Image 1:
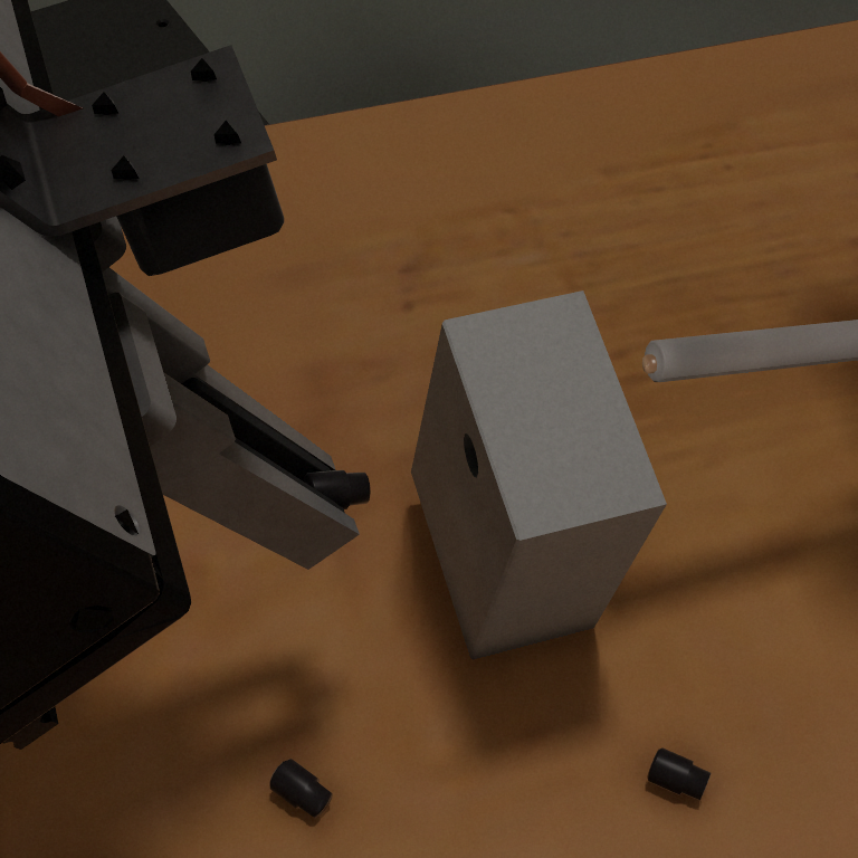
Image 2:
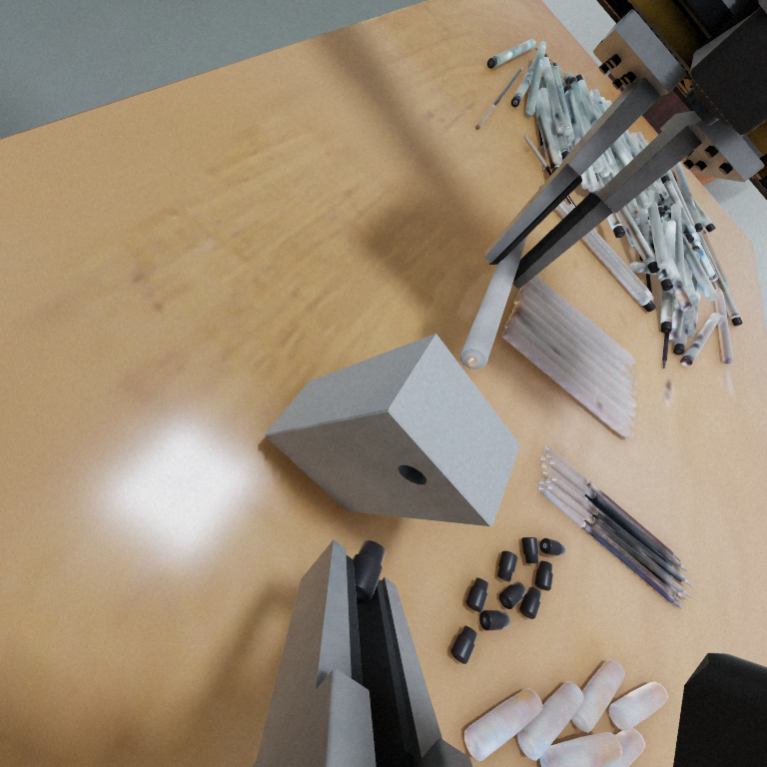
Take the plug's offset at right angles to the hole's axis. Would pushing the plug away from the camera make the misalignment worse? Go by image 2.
Yes
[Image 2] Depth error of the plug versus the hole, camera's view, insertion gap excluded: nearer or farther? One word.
farther
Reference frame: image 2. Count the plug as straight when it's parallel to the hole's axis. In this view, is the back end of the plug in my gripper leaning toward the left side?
No
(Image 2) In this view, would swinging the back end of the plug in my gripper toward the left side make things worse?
No
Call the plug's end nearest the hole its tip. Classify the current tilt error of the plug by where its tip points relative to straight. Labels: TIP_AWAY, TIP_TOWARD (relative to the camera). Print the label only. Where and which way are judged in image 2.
TIP_AWAY
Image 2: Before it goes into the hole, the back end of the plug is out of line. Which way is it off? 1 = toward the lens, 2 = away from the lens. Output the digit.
1
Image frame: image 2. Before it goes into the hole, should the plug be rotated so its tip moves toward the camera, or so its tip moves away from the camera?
It should be rotated so its tip moves toward the camera.
